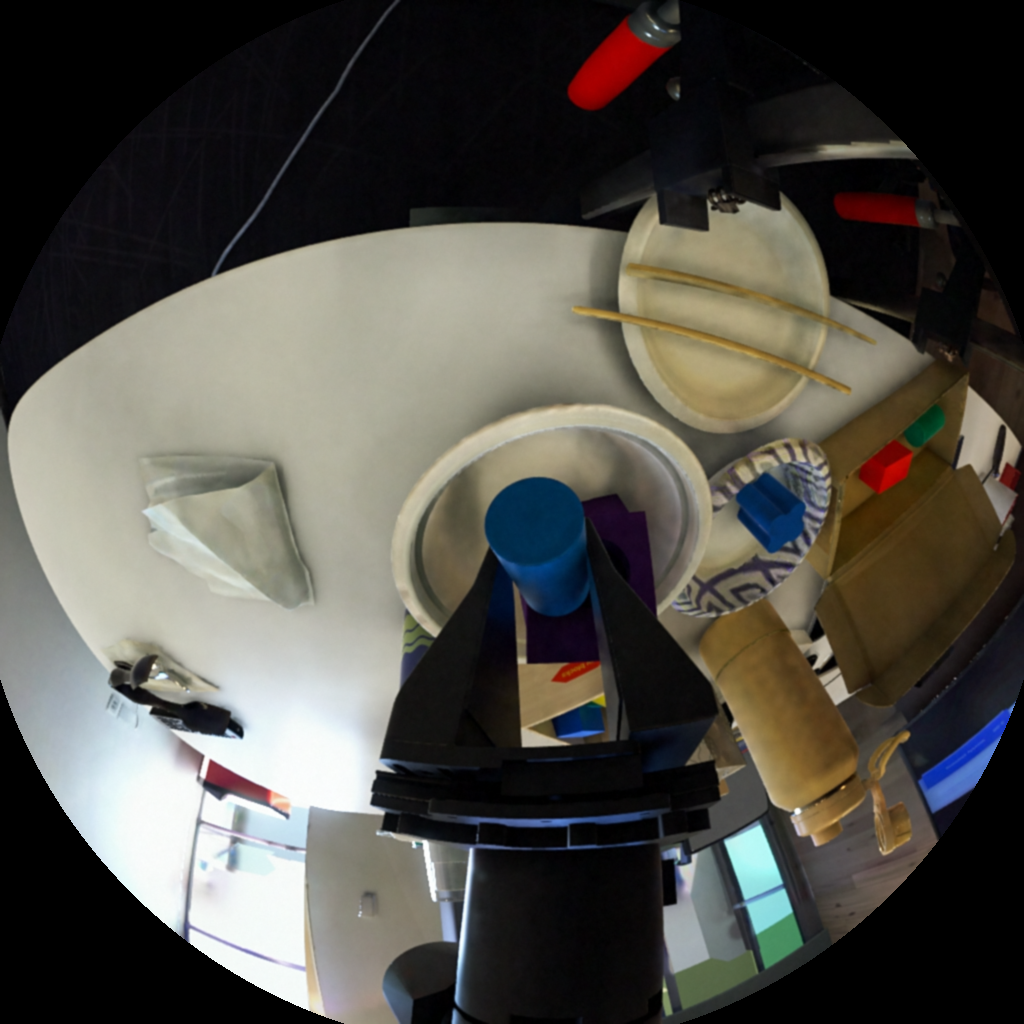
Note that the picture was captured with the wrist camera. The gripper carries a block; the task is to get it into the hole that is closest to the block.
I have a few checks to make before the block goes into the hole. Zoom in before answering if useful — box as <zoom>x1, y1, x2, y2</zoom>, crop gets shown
<zoom>420, 460, 670, 710</zoom>
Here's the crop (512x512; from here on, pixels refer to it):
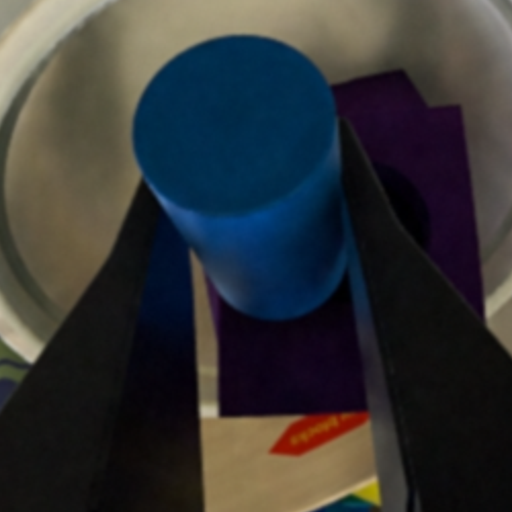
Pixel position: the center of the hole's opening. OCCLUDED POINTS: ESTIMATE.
(357, 230)
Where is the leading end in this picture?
(277, 253)
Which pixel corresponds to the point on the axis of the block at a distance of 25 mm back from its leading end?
(262, 208)
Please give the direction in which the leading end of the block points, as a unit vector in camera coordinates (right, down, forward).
[0.21, 0.49, 0.84]
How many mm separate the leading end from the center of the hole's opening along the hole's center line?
Hard to tell when looking along the axis: roughly 0 to 8 mm. A side view would help.
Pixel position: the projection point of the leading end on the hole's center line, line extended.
(357, 226)
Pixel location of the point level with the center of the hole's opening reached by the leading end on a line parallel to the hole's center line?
(278, 256)
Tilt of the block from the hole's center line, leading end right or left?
right
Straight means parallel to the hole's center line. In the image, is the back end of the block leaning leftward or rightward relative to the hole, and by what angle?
Leftward, 1.7°
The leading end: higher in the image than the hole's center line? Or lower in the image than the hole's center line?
lower
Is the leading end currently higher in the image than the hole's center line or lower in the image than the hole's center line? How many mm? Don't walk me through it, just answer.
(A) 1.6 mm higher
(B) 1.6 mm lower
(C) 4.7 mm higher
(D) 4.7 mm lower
D
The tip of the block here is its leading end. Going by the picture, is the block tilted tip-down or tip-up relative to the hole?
tip-down
